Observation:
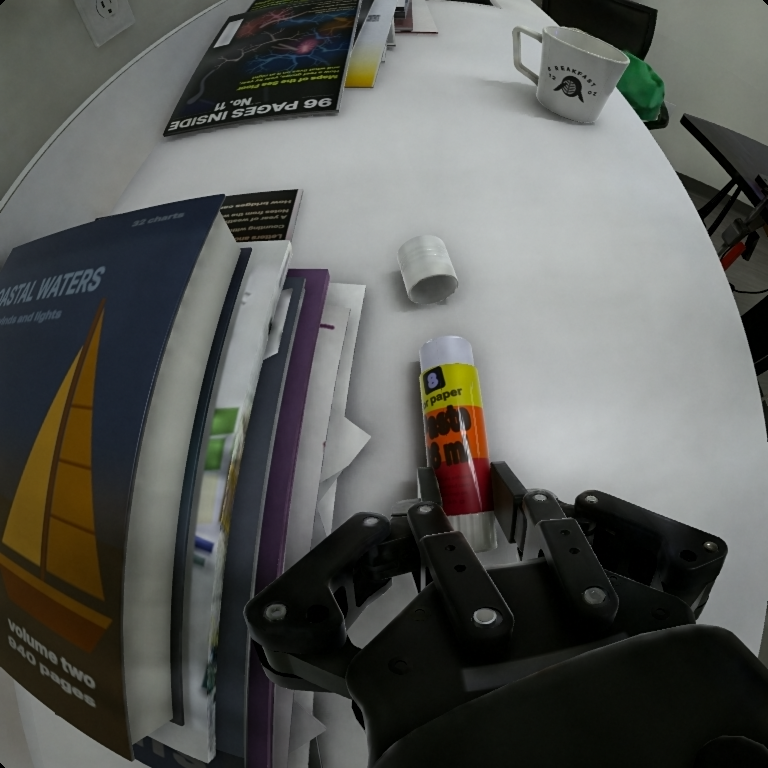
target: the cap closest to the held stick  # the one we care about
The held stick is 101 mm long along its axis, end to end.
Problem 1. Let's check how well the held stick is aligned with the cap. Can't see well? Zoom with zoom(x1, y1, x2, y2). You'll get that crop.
zoom(240, 230, 600, 590)
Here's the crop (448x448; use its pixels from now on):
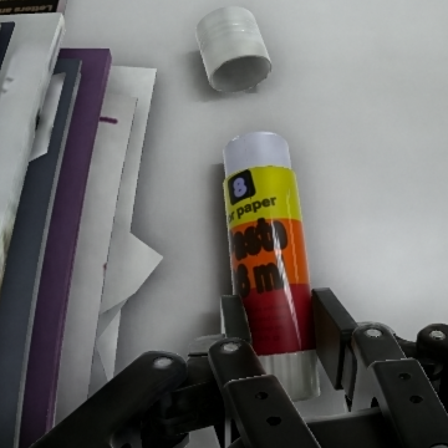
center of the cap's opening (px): (240, 74)
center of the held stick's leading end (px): (254, 143)
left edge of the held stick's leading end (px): (225, 148)
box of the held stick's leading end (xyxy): [225, 130, 283, 155]
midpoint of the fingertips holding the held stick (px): (274, 315)
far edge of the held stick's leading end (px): (258, 155)
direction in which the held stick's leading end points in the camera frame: [-0.06, -0.94, 0.33]
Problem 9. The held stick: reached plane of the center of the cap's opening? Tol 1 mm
no
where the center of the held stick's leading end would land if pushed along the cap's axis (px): (234, 76)
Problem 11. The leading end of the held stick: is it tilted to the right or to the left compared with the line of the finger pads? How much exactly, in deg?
left, 1°
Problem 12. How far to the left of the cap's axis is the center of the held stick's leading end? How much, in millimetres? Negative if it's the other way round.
3.1
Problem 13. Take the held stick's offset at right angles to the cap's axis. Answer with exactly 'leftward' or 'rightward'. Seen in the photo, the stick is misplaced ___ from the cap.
leftward
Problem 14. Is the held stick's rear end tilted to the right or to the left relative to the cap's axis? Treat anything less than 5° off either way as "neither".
left
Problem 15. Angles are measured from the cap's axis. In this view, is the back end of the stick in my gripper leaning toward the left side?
Yes
